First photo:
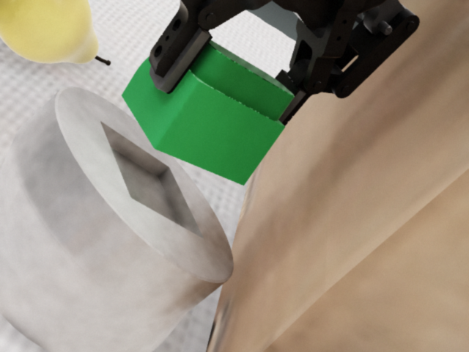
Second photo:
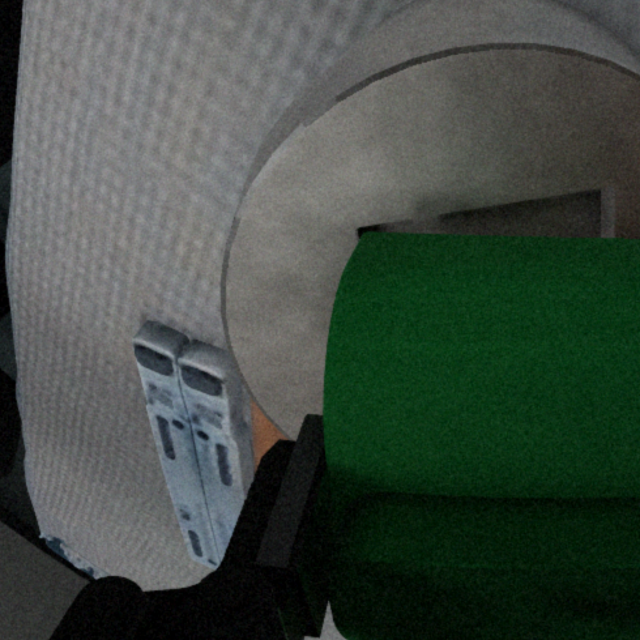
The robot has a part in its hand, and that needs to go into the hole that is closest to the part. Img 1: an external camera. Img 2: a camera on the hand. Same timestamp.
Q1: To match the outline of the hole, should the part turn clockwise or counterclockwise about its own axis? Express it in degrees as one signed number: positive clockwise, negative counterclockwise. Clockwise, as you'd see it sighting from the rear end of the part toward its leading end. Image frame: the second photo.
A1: -6
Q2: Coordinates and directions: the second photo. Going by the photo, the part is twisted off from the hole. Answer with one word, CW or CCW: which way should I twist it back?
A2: CCW
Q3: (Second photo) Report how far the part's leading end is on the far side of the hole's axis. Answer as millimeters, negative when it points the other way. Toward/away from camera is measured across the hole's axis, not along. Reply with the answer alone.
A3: -7
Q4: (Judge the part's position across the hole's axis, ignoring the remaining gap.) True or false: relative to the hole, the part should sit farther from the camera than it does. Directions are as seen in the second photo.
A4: True
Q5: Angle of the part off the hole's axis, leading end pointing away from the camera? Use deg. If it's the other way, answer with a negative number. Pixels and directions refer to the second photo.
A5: +11
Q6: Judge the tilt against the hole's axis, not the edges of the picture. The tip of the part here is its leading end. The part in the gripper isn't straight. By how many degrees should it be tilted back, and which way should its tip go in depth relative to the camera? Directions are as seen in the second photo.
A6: 11°, tip toward the camera
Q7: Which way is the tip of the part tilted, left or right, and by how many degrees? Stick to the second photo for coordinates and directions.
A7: Right, 10 degrees
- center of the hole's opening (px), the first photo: (152, 180)
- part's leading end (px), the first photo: (182, 139)
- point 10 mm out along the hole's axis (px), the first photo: (165, 169)
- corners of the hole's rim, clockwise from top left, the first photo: (99, 120), (169, 167), (204, 239), (130, 197)
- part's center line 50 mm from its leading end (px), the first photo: (231, 65)
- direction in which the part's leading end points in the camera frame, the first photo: [-0.55, 0.79, 0.26]
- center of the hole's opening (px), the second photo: (497, 315)
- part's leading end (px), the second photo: (509, 367)
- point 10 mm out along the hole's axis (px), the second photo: (506, 338)
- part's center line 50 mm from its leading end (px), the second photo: (508, 531)
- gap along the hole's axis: 28 mm
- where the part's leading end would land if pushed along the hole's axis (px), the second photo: (484, 298)
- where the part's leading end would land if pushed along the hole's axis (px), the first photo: (146, 171)
